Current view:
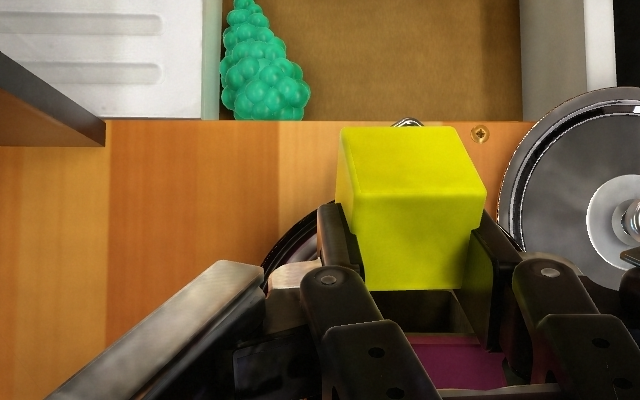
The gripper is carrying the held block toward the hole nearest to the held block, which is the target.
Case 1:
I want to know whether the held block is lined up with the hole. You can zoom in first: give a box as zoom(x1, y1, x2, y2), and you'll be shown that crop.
zoom(280, 40, 640, 400)
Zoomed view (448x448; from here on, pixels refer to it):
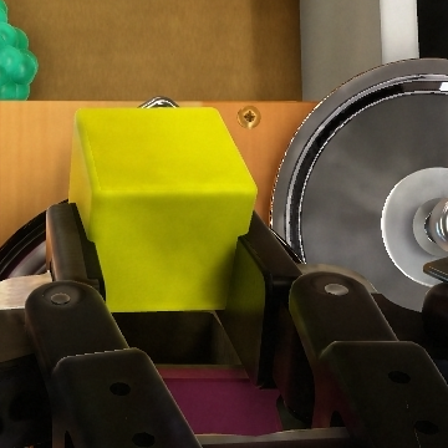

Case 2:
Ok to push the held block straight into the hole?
No. Swing the held block's back end 5 degrees left and 24 degrees away from the camera, pivoting on its leading end. Turn it 4 degrees clockwise, as seen from its back end. Shift the held block 3 mm right and 7 mm away from the camera. Then guide it straight in.

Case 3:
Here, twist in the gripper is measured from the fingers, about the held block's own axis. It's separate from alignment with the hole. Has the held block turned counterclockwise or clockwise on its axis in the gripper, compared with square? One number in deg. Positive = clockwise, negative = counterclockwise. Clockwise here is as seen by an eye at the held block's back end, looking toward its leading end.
-1

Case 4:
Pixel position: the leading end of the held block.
(143, 265)

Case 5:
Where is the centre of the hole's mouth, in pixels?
(155, 335)

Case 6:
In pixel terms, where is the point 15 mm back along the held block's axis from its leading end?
(152, 205)

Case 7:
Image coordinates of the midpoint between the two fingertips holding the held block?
(145, 238)

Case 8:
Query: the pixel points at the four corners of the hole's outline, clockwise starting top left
(77, 310), (211, 311), (247, 364), (87, 363)

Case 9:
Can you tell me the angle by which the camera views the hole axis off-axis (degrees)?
70

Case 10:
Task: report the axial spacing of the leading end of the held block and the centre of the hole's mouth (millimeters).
17

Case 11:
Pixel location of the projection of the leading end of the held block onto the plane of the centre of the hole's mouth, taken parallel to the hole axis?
(140, 345)
